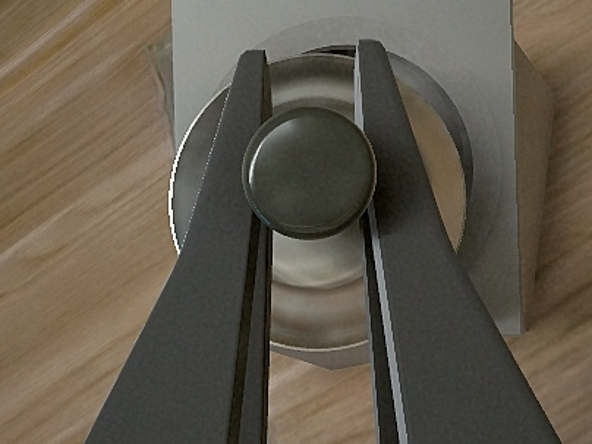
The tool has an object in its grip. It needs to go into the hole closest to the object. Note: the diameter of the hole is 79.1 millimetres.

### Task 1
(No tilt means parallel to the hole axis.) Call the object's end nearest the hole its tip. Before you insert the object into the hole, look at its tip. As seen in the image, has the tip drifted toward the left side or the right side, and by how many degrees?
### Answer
The right side, 2 degrees
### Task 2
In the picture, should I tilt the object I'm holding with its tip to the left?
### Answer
Yes
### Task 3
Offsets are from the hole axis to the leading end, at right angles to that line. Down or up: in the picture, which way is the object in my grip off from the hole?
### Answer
down
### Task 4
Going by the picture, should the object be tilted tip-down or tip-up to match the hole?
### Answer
tip-up
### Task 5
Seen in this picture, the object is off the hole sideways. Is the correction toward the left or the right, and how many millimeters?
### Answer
Toward the right, 9.9 mm
